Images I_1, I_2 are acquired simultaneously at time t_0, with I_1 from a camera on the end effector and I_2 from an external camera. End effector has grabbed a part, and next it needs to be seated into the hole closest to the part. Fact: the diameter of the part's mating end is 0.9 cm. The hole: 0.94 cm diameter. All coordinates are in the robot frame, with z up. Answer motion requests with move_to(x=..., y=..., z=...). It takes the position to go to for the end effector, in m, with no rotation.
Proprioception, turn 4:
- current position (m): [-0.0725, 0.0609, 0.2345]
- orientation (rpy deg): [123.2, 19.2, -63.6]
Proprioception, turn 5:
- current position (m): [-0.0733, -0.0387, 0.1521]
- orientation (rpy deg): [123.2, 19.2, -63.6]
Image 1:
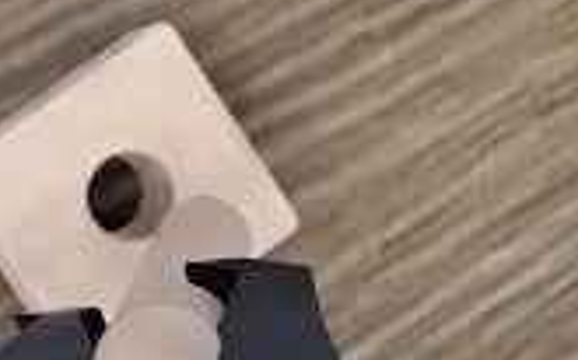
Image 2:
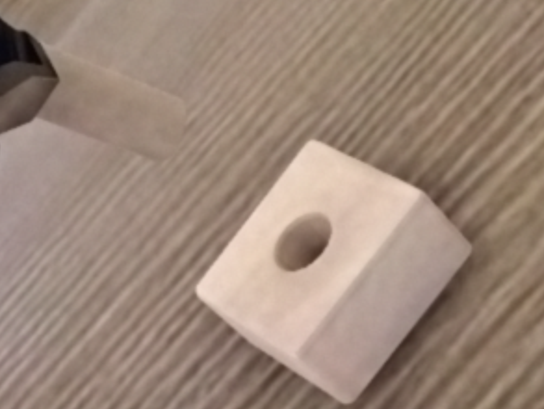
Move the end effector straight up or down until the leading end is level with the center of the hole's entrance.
move_to(x=-0.0733, y=-0.0387, z=0.1201)

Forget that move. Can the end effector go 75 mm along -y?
move_to(x=-0.0733, y=-0.1137, z=0.1521)
